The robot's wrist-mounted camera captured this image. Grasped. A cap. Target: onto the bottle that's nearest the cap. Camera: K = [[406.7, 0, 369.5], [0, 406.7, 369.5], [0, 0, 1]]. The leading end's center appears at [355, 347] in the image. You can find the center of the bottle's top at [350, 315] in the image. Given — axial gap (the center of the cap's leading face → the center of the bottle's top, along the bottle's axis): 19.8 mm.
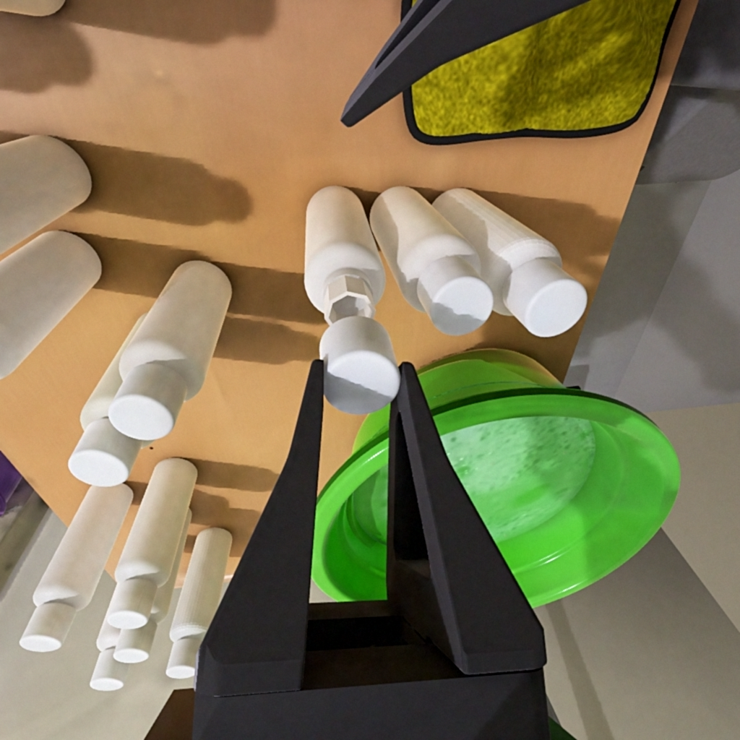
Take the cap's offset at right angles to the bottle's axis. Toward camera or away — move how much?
1.7 mm toward the camera.
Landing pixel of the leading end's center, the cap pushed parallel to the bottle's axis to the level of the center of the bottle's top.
[351, 318]
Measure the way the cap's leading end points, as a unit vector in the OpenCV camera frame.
[-0.12, -0.58, 0.81]
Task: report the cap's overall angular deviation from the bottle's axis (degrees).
2°
